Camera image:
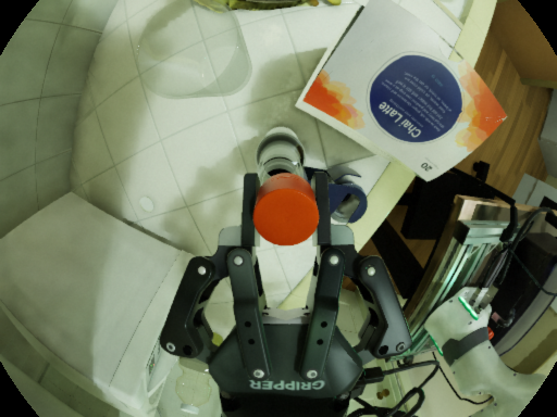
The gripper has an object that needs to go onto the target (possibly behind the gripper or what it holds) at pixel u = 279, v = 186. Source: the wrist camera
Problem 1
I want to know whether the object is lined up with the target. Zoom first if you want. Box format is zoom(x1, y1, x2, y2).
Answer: zoom(220, 130, 330, 240)
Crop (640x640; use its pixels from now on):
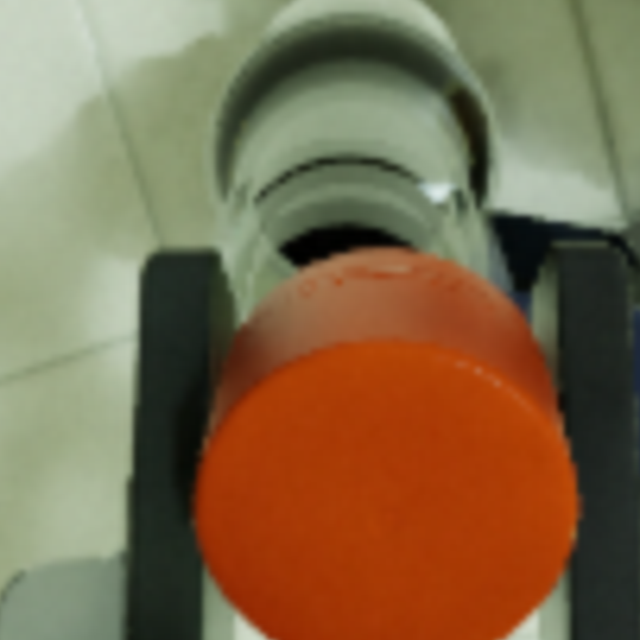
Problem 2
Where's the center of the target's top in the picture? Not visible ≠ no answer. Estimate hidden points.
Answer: (346, 326)
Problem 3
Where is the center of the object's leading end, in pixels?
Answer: (385, 405)
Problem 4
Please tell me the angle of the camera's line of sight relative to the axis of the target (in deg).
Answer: 20 degrees
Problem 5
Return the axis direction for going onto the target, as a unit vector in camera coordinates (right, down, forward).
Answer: [0.02, -0.43, 0.90]
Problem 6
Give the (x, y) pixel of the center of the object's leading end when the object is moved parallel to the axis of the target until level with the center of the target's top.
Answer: (384, 376)
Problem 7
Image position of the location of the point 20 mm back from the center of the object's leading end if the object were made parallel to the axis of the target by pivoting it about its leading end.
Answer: (389, 502)
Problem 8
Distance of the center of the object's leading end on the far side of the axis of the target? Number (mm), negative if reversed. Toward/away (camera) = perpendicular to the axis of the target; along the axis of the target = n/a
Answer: 5
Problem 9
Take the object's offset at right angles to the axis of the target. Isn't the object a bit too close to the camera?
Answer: No
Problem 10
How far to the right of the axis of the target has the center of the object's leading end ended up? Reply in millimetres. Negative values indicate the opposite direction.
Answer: 4
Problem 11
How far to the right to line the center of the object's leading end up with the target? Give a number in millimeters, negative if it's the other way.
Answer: -4
